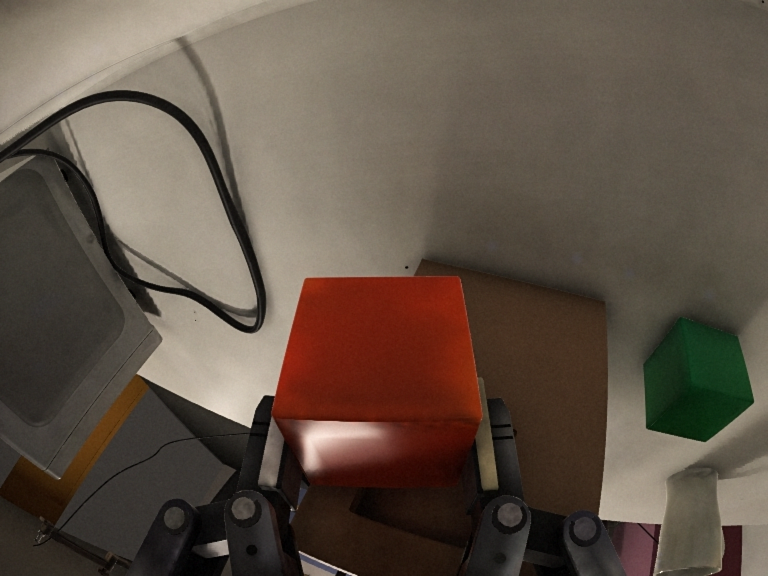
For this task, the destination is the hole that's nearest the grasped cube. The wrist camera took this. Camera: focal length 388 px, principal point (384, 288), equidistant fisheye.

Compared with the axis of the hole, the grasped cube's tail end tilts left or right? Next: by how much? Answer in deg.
0 degrees
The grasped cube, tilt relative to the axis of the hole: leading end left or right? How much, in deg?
0 degrees
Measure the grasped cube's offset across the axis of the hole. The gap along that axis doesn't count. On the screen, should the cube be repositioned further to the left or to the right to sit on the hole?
It should be repositioned further to the right.
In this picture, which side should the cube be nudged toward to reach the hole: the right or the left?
It should be nudged toward the right.
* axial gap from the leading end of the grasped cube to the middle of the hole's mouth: 16.8 mm
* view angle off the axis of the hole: 20 degrees
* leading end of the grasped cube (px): (384, 424)
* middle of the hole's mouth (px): (438, 471)
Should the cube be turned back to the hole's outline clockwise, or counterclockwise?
clockwise
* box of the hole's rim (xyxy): [347, 397, 517, 554]
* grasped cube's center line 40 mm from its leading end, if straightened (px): (379, 360)
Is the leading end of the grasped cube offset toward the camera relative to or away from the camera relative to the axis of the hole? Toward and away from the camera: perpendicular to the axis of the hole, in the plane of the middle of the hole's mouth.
away
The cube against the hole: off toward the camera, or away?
away
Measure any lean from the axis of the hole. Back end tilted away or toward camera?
away
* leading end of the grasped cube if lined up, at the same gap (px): (443, 456)
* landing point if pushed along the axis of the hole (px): (386, 442)
